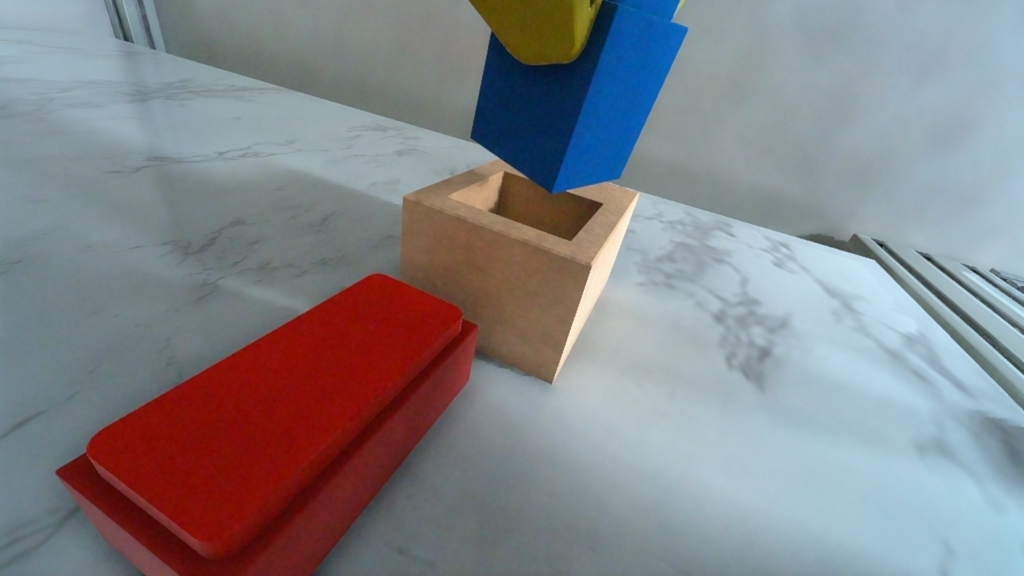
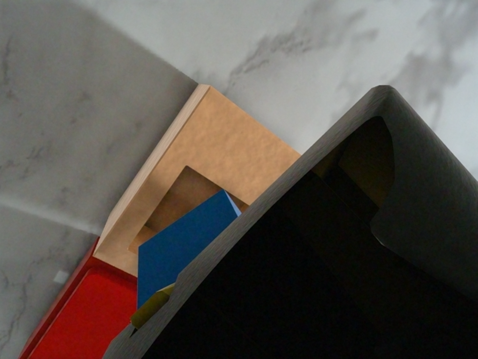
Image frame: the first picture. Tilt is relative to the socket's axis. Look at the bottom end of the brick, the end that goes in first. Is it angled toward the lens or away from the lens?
away

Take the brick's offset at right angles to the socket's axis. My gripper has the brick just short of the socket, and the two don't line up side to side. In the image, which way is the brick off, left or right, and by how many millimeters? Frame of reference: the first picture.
Right, 1.6 mm

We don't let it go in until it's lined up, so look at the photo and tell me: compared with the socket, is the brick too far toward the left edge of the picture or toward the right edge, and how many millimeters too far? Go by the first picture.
Toward the right edge, 1.6 mm

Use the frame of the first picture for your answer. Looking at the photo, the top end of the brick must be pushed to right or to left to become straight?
left

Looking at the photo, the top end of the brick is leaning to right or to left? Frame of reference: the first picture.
right

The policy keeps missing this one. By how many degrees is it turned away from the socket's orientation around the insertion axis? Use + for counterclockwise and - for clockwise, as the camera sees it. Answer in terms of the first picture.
-20°

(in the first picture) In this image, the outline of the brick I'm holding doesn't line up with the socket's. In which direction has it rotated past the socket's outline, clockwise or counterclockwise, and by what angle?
Clockwise, 20°.
